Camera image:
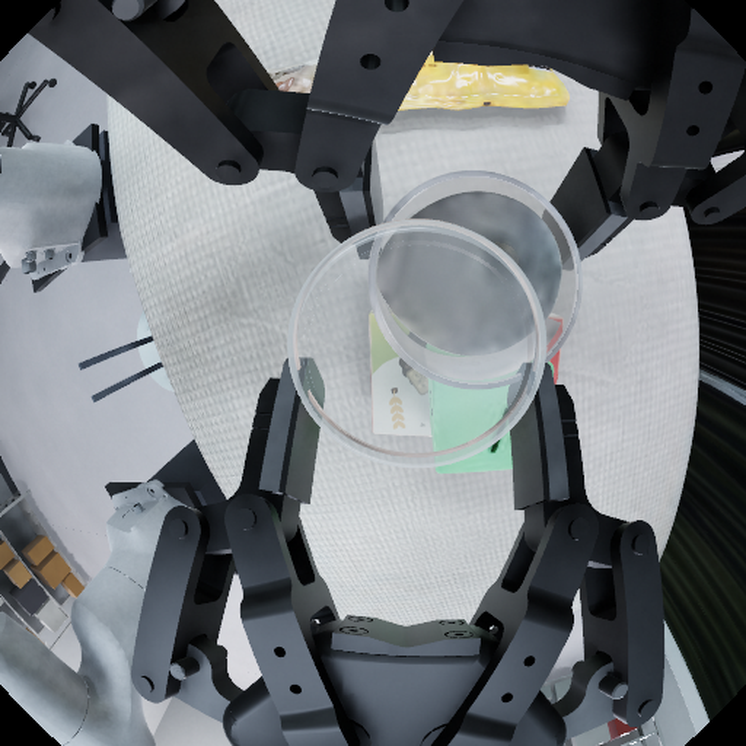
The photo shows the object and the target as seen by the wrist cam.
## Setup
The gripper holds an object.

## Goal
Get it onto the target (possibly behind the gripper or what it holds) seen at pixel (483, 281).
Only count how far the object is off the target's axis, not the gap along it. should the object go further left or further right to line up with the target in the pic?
further right

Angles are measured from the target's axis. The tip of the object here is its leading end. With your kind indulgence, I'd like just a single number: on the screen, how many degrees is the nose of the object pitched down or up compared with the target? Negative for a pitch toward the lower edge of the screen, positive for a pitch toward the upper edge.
+4°

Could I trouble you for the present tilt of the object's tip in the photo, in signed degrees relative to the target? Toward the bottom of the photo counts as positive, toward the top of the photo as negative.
-4°

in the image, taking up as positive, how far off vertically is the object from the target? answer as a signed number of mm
-17.5 mm

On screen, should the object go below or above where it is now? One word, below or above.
above

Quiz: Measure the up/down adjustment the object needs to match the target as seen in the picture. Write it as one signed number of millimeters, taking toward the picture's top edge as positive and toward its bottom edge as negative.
+17.5 mm
